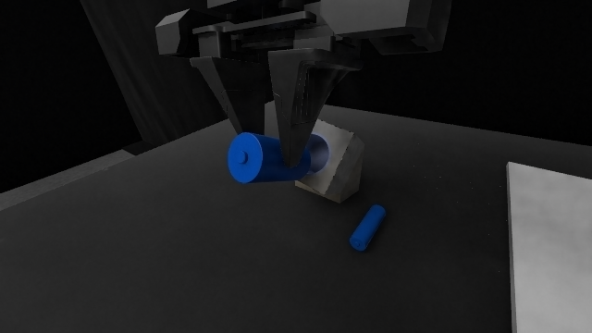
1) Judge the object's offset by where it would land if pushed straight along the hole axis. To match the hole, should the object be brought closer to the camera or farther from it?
Closer
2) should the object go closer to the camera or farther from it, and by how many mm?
closer to the camera, 8.3 mm
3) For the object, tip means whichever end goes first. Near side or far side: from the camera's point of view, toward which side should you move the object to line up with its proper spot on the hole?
Near side
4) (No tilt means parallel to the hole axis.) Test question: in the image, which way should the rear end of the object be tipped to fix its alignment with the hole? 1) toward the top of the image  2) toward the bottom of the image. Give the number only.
1
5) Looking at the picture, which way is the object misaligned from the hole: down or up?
Down
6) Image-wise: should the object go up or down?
Up
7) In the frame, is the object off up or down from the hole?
down
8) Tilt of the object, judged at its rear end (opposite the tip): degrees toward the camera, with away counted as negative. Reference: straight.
-8°
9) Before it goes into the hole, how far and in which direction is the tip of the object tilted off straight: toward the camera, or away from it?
8° toward the camera
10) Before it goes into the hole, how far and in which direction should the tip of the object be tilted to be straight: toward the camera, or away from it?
8° away from the camera
